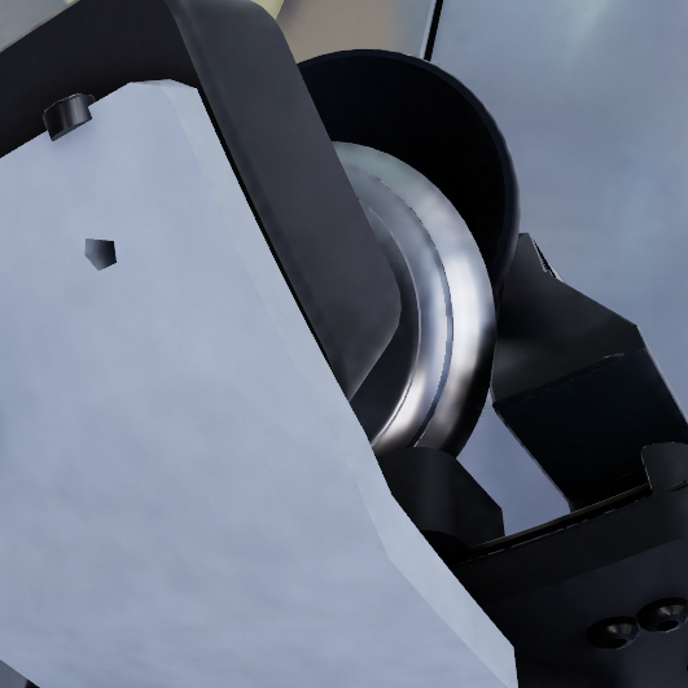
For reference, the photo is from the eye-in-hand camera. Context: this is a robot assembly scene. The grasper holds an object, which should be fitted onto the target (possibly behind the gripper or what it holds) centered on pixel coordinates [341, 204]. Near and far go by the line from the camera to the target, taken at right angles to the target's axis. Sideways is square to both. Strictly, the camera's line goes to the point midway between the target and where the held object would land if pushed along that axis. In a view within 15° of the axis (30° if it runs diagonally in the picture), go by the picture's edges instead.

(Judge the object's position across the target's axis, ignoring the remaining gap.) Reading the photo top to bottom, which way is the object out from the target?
Toward the bottom

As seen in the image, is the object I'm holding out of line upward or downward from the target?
downward

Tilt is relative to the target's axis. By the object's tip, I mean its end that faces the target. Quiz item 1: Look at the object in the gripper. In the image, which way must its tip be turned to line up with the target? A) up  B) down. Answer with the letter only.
B

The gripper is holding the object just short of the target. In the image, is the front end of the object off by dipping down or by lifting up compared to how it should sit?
up

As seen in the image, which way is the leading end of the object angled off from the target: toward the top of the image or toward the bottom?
top

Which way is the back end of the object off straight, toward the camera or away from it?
Away from the camera, by 6°.

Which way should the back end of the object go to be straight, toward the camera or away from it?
Toward the camera, by 6°.

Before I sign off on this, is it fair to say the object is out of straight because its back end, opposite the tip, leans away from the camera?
Yes
